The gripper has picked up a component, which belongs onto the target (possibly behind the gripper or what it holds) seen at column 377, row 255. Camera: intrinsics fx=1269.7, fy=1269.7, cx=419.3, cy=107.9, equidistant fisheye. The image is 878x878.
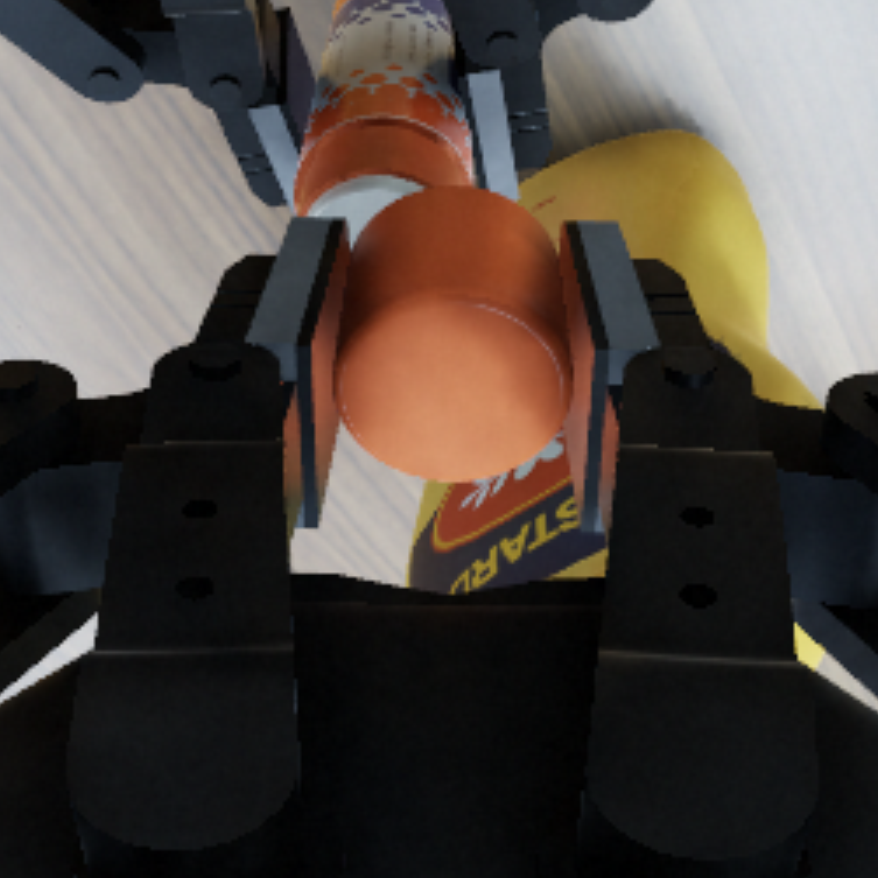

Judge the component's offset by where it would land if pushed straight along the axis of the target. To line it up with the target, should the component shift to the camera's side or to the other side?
the other side

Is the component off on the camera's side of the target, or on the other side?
the camera's side

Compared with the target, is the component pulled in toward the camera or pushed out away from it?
Pulled in

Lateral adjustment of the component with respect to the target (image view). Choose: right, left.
Left

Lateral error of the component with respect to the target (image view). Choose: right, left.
Right

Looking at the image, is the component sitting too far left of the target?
No
